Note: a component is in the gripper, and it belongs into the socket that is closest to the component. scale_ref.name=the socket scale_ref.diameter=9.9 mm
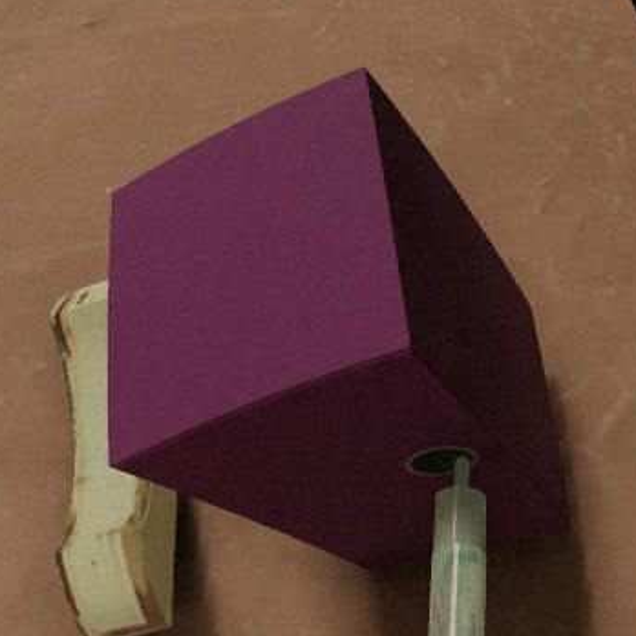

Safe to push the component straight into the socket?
No. Tilt the component's rear end 8° right and 8° away from the camera, pivoting on its leading end. Move the component 3.1 mm left and 7.9 mm away from the camera. Then guide it straight in.

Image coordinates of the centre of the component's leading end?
(462, 457)

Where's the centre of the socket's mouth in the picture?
(442, 461)

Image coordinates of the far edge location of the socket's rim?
(444, 473)

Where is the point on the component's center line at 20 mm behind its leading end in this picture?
(458, 576)

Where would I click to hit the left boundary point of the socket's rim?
(410, 465)

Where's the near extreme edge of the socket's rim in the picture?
(439, 449)

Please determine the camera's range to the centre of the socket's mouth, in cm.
13.3 cm

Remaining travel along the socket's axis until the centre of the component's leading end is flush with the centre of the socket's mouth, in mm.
3.2 mm

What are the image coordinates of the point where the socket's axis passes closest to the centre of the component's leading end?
(444, 479)

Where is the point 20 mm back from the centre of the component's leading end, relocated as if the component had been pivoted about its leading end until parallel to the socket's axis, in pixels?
(479, 582)
